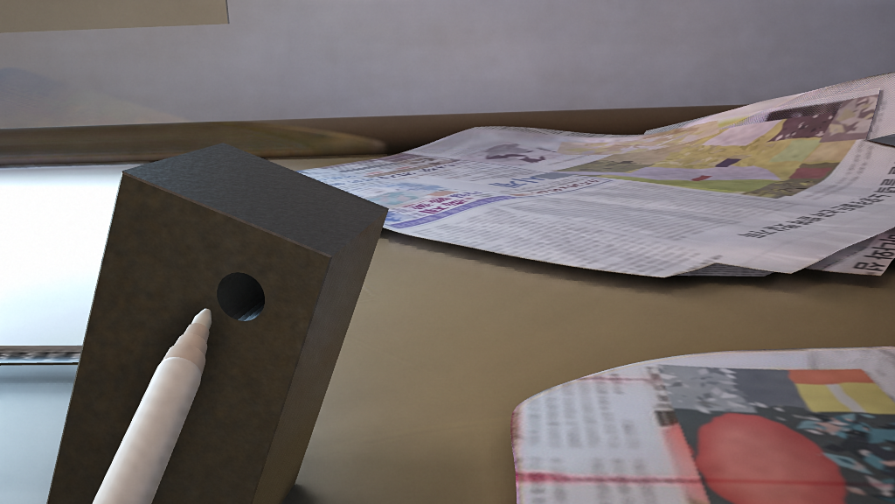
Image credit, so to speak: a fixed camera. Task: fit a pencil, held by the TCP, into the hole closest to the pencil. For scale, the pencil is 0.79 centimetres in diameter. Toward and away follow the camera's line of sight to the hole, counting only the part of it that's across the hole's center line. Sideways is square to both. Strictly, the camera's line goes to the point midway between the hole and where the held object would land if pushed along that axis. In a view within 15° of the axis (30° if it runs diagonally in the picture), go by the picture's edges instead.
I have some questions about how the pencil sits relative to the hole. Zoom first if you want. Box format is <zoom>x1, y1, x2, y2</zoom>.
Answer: <zoom>70, 230, 310, 470</zoom>
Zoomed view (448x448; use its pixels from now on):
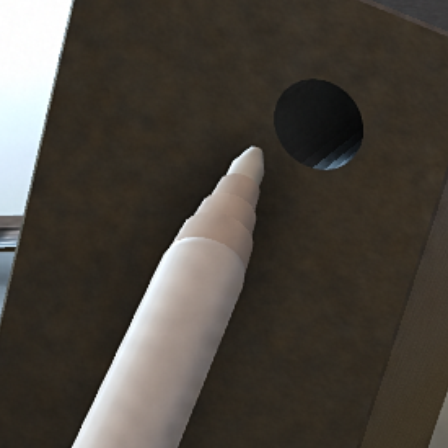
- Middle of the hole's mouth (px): [318, 124]
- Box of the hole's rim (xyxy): [274, 78, 363, 169]
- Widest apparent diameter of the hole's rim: 96 px
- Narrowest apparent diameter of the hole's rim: 84 px
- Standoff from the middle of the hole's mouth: 0.25 cm
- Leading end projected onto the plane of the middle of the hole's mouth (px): [267, 142]

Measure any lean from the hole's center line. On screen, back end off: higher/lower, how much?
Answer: Lower, 21.3°

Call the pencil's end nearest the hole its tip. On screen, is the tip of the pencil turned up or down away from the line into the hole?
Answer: up

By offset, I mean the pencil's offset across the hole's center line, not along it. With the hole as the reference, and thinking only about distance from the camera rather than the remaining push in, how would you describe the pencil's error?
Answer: Further from the camera than the target

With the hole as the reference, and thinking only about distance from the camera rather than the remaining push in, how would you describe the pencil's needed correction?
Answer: Closer to the camera
